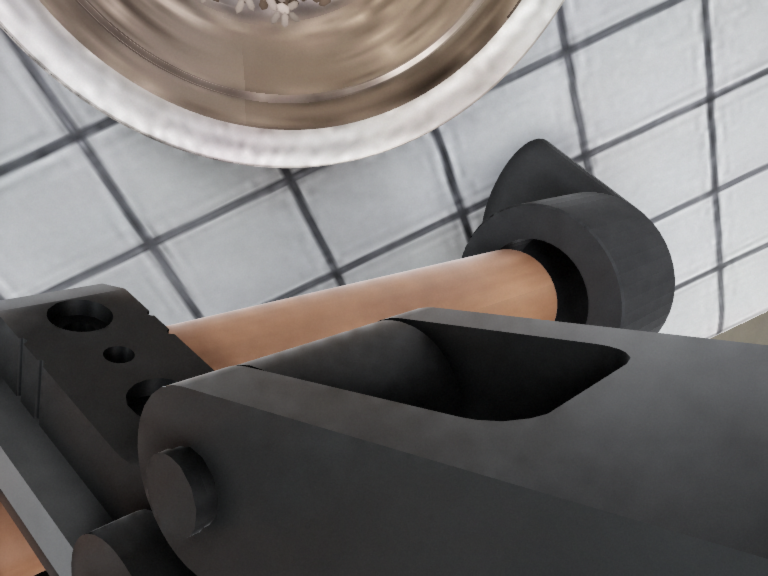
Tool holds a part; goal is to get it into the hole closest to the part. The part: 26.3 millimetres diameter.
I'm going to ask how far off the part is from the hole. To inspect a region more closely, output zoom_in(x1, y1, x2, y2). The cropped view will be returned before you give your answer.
zoom_in(390, 180, 610, 400)
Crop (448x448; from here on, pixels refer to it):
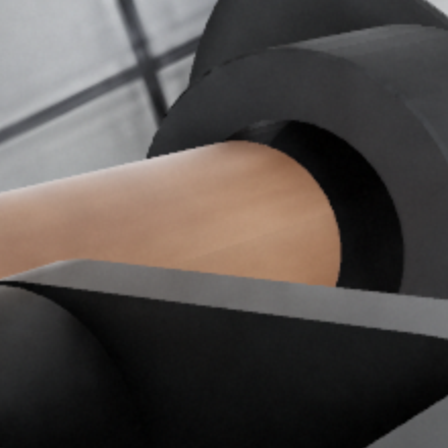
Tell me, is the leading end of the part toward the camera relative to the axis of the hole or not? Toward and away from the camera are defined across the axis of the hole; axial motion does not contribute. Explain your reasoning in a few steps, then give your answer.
Leading end at (251, 241), hole at (289, 241)
Gap along the axis ≈ 1.3 mm
Pushed straight in, it lands at (257, 239)
Its miss has a component of 29.0 px away from the camera
Scale that way ≈ 6.56 px/mm
Offset = 29.0 / 6.56 = 4.4 mm
=> No
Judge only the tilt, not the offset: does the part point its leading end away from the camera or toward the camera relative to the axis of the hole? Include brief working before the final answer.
If it were straight, the part would be seen about 36° from end-on
It's seen about 32° from end-on
Its tail end leans 36 - 32 = 4° toward the camera, so its leading end points away from the camera
=> Away
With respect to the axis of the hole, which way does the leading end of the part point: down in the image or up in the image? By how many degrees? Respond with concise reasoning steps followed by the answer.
Leading end at (251, 241)
10 mm back along its center line: (210, 255)
If it were straight, that would be at (206, 257)
The difference has a component of 1.1 px up in the image
At about 8.18 px/mm, that's 1.1 / 8.18 = 0.1 mm
Its tail end leans asin(0.1 / 10) = 1° that way, so its leading end points down in the image
=> 1° down
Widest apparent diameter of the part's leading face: 204 px
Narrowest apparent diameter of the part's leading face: 174 px
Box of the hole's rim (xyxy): [188, 119, 403, 361]
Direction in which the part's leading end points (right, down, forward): [0.65, -0.16, 0.74]
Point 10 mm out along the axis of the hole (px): (245, 258)
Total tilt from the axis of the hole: 4°
